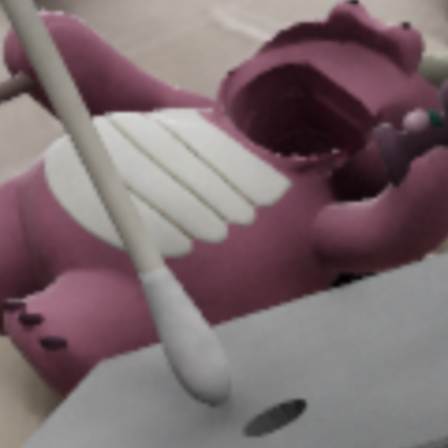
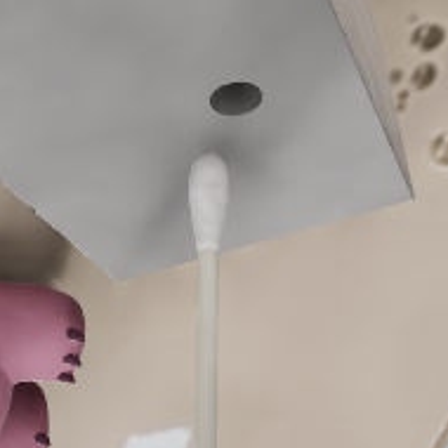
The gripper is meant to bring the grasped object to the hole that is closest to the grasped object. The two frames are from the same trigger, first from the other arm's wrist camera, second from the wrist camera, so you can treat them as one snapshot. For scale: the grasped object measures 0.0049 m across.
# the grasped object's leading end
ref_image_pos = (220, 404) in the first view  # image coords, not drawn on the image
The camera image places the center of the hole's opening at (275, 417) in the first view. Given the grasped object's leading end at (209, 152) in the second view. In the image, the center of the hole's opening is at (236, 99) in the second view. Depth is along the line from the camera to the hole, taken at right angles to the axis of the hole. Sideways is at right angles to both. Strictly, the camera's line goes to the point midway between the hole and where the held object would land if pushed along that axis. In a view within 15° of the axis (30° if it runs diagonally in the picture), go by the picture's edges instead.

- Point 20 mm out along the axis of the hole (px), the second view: (256, 249)
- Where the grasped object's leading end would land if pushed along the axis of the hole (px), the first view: (221, 406)
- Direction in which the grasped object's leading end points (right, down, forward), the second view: [0.00, -0.91, 0.42]
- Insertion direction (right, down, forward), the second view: [-0.10, -0.88, 0.46]

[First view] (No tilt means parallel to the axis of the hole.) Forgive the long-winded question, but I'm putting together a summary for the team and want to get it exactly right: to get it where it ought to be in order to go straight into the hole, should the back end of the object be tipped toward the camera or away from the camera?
Toward

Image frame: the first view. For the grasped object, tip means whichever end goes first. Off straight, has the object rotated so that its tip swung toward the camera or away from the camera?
Toward the camera

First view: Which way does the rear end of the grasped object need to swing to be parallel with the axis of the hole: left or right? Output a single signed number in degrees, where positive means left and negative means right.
3

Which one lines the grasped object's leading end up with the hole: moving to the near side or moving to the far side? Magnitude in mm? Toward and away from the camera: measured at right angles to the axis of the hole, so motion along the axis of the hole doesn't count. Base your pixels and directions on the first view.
9.6 mm to the near side

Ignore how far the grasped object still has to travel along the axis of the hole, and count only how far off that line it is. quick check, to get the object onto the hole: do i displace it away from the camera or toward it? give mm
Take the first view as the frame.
toward the camera, 9.6 mm
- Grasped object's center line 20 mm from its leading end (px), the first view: (120, 208)
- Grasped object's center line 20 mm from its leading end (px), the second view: (207, 299)

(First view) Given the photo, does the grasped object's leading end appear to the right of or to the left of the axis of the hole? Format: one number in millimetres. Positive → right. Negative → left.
-3.7

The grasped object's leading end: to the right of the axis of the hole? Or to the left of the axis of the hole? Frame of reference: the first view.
Left
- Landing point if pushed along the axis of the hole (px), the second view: (209, 150)
